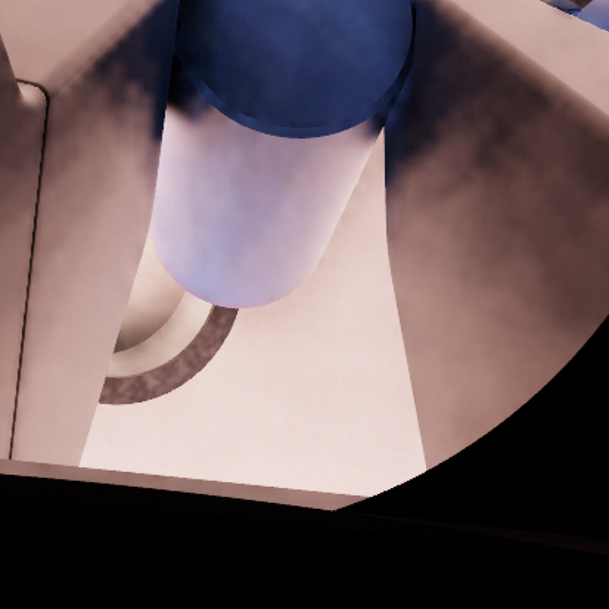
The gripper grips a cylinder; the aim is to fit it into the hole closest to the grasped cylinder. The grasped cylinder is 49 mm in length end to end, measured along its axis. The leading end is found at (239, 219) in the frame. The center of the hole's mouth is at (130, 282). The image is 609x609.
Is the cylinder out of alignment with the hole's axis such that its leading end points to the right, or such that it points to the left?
right
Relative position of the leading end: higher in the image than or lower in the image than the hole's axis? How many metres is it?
higher, 0.0063 m
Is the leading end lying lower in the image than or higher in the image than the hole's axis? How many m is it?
higher, 0.0063 m
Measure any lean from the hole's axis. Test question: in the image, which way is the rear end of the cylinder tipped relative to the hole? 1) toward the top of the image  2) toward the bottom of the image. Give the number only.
1
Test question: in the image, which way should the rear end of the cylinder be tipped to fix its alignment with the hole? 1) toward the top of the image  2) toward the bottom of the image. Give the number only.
2
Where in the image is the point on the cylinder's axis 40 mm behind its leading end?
(284, 64)
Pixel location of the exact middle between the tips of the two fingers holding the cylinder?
(268, 21)
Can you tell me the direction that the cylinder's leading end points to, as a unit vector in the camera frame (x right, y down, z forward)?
[-0.11, 0.45, 0.89]
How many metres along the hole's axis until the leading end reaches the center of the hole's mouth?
0.0066 m
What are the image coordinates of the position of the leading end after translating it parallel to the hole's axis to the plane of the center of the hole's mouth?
(214, 206)
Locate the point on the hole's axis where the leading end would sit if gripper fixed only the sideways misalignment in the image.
(152, 299)
